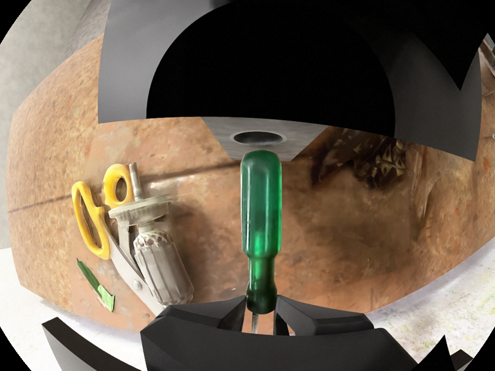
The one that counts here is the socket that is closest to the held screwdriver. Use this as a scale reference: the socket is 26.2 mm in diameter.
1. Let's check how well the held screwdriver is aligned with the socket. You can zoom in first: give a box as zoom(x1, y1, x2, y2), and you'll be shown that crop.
zoom(190, 80, 390, 280)
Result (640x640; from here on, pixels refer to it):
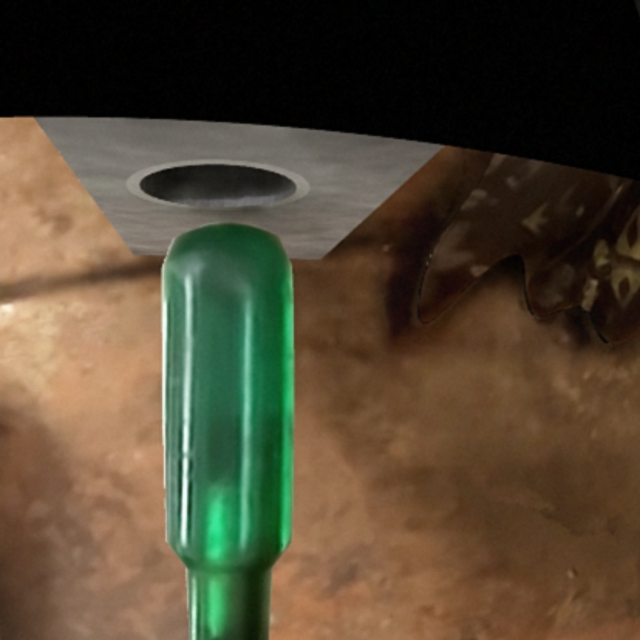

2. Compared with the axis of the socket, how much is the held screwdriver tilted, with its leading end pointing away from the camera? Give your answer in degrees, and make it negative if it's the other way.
+1

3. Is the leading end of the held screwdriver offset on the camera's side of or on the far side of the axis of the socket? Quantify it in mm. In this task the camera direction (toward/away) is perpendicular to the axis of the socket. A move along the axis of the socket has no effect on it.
11.2 mm to the far side

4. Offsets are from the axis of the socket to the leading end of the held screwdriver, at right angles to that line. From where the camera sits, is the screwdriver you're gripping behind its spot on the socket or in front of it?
Behind

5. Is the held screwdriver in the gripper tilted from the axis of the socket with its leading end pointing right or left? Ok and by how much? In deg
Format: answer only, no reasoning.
2° left

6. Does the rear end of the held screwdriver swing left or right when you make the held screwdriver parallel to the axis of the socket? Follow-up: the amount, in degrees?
2° left

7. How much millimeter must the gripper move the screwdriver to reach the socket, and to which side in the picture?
1.6 mm to the left

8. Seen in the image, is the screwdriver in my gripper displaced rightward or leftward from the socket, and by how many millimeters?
Rightward, 1.6 mm

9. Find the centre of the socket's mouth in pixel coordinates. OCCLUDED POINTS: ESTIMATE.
(218, 188)

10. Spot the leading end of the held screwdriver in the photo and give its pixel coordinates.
(226, 225)

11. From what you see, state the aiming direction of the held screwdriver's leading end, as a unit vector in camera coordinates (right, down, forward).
[0.00, -1.00, 0.06]

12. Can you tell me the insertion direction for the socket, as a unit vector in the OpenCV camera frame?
[0.03, -1.00, 0.03]

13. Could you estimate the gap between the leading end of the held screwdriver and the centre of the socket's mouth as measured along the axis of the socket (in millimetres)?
4.0

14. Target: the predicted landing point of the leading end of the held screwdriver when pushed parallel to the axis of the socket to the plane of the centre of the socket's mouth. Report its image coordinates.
(226, 204)

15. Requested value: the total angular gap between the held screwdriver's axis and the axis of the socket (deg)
2
